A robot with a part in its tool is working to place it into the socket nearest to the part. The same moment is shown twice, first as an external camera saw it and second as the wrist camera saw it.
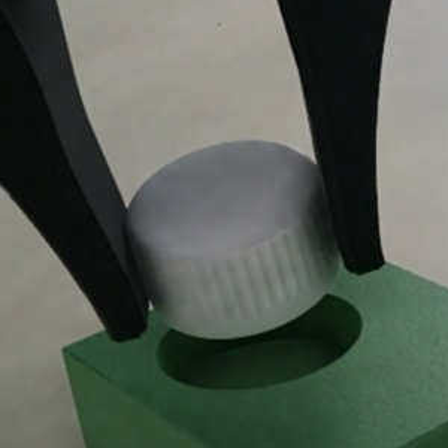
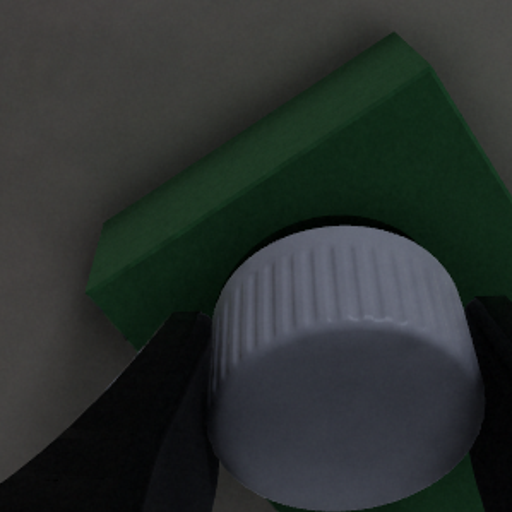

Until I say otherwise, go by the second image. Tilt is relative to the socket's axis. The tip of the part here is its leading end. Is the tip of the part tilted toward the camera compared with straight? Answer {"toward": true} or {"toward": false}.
{"toward": true}

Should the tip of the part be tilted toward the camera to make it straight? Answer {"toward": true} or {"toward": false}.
{"toward": false}

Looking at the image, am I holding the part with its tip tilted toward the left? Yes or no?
No

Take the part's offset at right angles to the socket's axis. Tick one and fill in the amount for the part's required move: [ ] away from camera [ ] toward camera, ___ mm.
Away from camera, 6.4 mm
